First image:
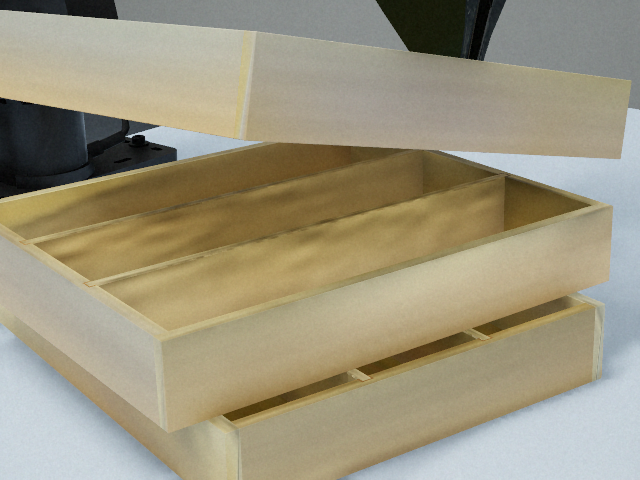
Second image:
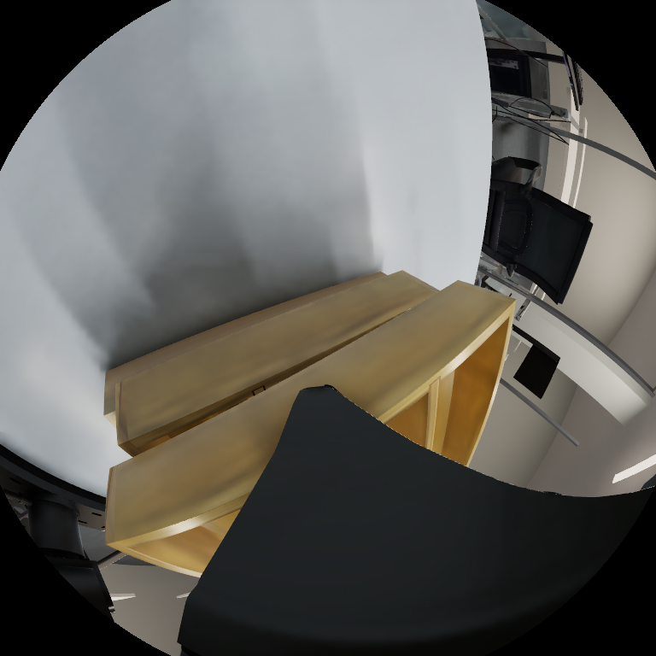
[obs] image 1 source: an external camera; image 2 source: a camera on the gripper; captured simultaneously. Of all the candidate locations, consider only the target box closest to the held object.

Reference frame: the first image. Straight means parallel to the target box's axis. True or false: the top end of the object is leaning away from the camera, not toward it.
True
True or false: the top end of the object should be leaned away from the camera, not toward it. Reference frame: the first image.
False
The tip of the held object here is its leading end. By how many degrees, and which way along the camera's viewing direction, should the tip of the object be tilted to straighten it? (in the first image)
12.1° away from the camera
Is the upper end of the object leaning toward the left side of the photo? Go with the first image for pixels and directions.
No
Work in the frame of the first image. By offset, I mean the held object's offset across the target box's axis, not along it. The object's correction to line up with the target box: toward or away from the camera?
Toward
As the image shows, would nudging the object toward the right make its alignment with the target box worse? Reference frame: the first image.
Yes
